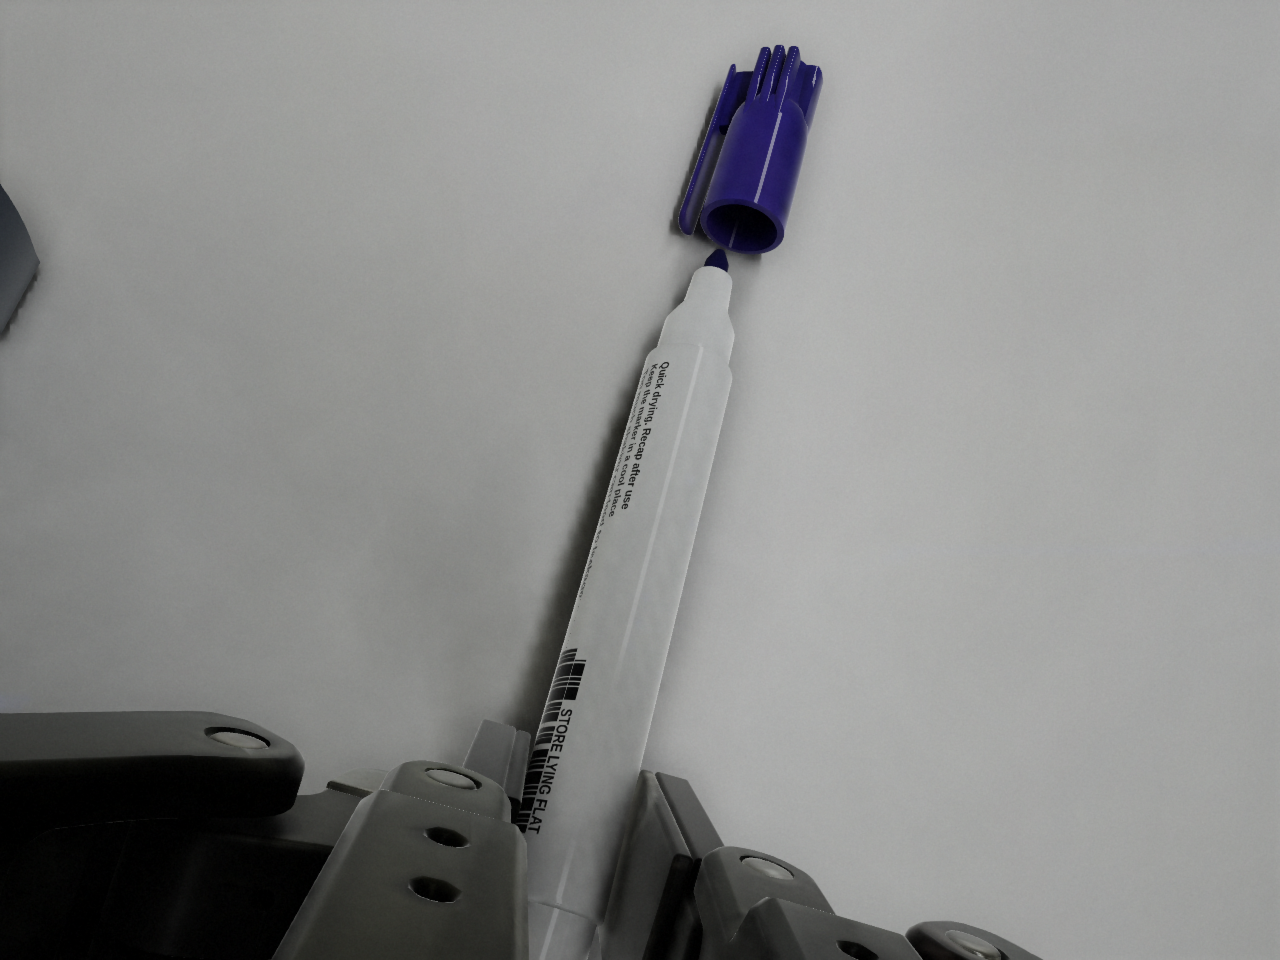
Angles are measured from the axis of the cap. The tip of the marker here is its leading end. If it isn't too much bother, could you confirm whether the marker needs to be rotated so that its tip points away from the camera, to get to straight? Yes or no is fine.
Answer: No
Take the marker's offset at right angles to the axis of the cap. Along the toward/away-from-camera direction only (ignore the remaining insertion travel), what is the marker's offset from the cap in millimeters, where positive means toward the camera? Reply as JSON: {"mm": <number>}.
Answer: {"mm": -2.5}
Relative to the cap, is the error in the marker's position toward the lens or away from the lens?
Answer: Away from the lens
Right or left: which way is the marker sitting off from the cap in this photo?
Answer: left
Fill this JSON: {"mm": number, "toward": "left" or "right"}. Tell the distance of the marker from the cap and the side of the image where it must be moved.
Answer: {"mm": 2.6, "toward": "right"}
